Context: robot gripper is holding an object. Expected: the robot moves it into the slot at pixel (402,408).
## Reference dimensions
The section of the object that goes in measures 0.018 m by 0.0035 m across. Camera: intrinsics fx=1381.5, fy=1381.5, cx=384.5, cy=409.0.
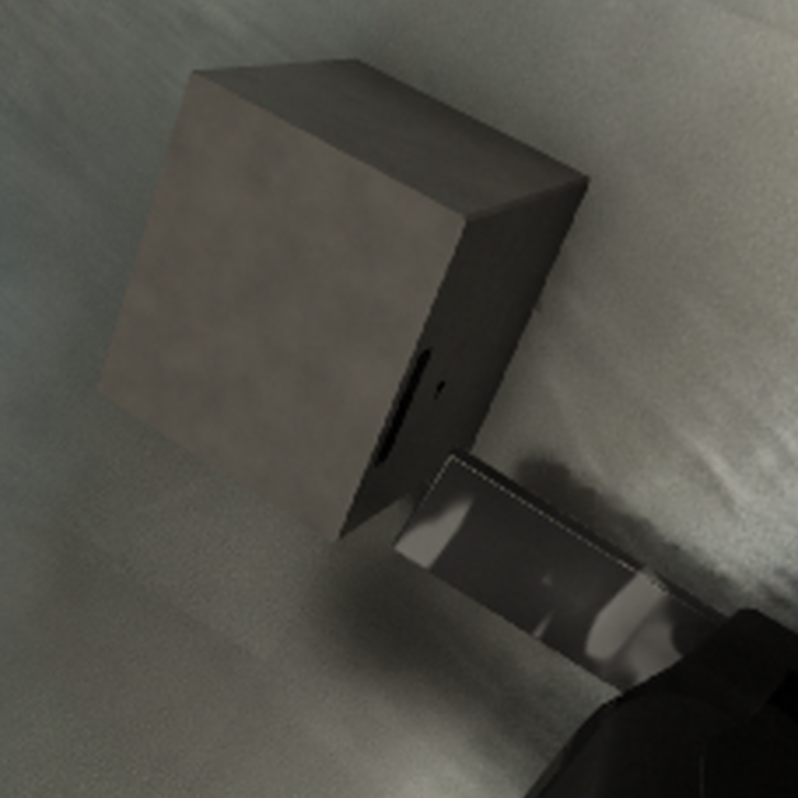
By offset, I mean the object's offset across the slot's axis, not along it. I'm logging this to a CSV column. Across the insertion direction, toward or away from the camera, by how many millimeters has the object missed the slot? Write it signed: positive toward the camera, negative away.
-4

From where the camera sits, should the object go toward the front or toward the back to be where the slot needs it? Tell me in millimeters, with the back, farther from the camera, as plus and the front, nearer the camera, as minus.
-4 mm

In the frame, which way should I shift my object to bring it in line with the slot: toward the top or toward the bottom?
top

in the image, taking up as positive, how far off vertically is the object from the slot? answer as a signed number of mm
-9 mm

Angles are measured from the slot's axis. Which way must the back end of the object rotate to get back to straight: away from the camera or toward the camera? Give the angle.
Toward the camera, 15°

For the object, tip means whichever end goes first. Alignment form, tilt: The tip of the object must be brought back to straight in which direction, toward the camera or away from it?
The tip must be brought back 15° away from the camera.
